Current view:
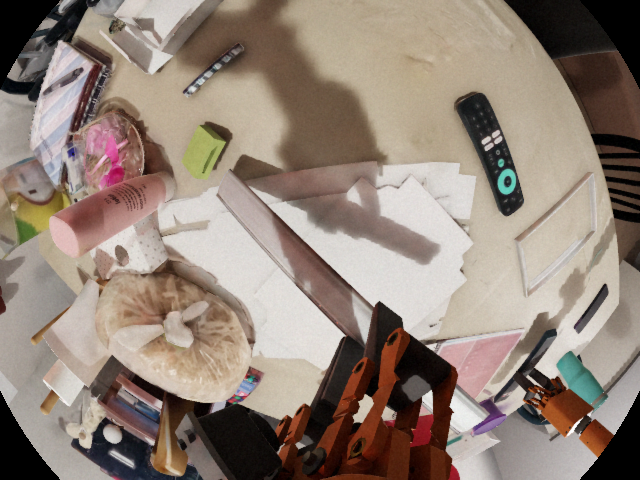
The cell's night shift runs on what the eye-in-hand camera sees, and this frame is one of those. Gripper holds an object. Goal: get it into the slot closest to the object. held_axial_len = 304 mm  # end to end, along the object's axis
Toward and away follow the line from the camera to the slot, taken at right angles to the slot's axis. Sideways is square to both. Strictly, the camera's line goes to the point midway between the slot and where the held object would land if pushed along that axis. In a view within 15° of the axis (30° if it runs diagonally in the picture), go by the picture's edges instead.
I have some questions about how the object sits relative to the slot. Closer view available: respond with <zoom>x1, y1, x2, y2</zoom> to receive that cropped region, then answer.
<zoom>170, 130, 320, 280</zoom>
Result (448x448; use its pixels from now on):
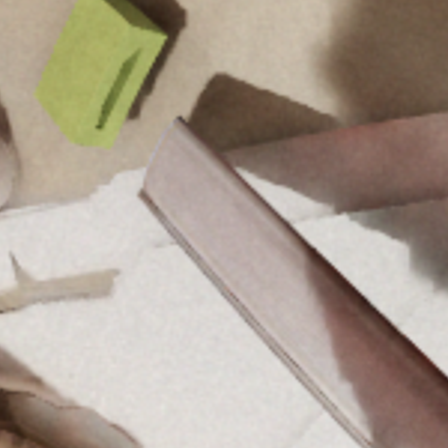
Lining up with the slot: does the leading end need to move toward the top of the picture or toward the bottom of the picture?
Up
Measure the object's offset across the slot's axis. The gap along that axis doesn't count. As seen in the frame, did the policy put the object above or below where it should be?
Below
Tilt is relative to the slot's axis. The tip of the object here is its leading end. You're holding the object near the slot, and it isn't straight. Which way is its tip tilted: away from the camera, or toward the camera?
away
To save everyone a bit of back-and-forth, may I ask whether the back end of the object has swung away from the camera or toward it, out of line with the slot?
Toward
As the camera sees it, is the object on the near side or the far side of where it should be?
the far side
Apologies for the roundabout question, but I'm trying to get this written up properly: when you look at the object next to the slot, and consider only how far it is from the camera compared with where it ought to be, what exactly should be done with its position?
Move it closer to the camera
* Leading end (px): (156, 155)
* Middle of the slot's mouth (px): (116, 88)
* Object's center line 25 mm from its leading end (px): (193, 197)
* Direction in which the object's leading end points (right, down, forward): [-0.69, -0.64, 0.33]
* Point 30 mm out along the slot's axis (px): (157, 131)
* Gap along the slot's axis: 29 mm
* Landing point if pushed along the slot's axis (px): (117, 113)
